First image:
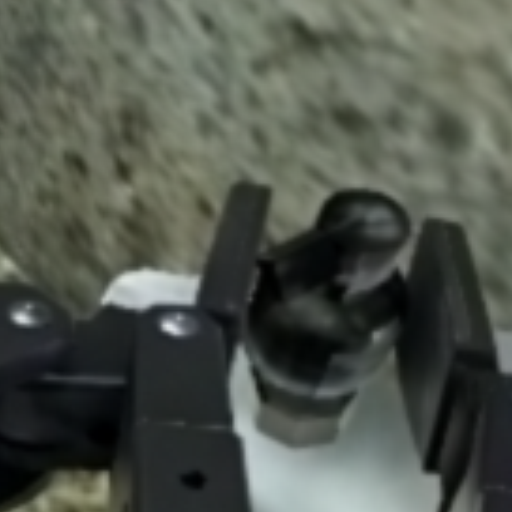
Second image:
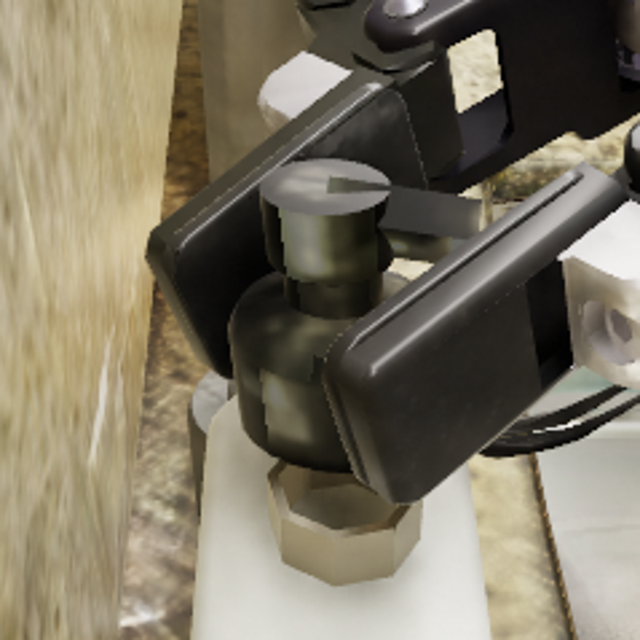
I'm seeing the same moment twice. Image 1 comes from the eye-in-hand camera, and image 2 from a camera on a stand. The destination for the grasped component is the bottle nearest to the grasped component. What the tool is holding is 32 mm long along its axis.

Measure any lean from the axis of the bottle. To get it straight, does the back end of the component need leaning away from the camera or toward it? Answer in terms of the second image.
Toward the camera
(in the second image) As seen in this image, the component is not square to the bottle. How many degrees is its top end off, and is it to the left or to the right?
4 degrees, to the left
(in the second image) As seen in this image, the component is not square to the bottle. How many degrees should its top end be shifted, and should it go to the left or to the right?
4 degrees, to the right
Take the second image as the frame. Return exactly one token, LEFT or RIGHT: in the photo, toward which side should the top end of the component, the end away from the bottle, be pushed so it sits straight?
RIGHT
